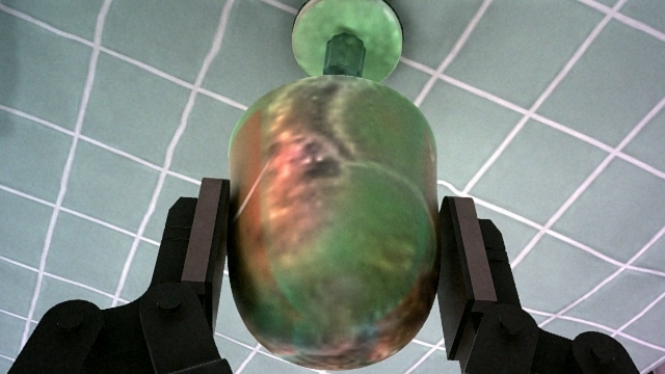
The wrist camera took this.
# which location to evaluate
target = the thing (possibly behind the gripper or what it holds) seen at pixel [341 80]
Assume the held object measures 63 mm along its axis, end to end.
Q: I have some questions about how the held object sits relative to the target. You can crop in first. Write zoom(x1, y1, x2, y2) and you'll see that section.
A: zoom(200, 0, 500, 300)
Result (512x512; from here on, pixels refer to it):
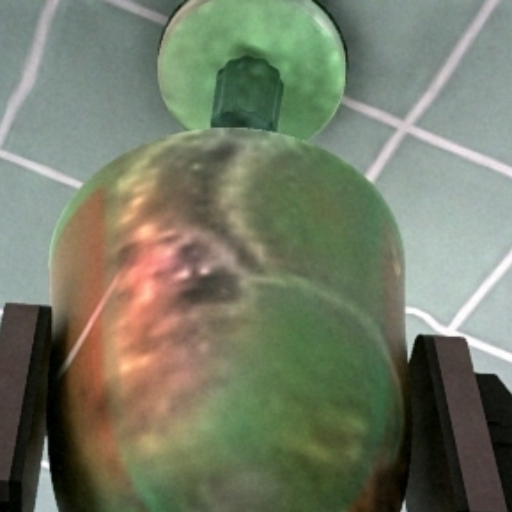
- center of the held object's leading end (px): (227, 271)
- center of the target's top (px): (242, 137)
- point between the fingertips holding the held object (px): (231, 375)
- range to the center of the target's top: 23.9 cm
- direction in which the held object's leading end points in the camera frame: [0.00, -0.68, 0.73]
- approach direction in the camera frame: [0.09, -0.66, 0.75]
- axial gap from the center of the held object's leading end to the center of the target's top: 3.61 cm
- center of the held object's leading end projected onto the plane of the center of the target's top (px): (243, 152)
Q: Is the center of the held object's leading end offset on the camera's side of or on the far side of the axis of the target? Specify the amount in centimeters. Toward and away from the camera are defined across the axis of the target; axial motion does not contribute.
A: far side, 0.34 cm
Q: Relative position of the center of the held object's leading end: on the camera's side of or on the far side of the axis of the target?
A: far side
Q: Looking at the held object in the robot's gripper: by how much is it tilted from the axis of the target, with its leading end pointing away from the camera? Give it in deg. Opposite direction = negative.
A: -1
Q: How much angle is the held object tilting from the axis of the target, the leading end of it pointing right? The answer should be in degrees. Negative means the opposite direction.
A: -5
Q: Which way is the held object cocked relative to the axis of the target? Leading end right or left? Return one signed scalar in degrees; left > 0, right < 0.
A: +5
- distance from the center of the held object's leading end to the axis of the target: 0.34 cm
